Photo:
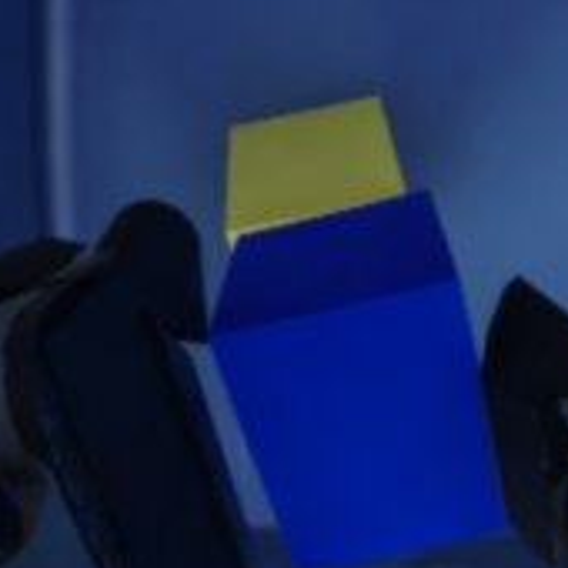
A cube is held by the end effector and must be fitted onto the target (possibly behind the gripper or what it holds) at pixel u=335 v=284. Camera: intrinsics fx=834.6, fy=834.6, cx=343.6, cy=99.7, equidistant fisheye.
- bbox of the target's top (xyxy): [224, 193, 434, 362]
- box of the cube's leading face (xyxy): [237, 188, 478, 440]
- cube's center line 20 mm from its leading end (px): (368, 397)
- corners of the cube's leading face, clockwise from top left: (237, 235), (428, 188), (478, 400), (305, 440)
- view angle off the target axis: 41°
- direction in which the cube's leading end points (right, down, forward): [-0.01, -0.20, 0.98]
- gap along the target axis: 12 mm
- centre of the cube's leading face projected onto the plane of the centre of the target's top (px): (355, 270)
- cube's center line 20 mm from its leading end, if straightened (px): (379, 430)

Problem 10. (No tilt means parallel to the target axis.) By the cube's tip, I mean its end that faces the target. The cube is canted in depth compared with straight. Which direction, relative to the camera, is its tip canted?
Away from the camera

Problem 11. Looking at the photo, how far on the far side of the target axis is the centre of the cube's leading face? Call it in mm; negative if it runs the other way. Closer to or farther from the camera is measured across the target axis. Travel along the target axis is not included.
-2

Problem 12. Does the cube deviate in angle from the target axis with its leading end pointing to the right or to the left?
right

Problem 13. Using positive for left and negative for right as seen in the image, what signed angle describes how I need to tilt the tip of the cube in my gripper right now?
2°

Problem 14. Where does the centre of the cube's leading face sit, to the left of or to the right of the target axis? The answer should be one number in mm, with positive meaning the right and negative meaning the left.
3

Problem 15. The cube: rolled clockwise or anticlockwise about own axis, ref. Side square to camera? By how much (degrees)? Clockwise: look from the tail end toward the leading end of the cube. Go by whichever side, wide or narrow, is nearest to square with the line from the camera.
10° anticlockwise
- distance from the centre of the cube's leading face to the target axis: 4 mm
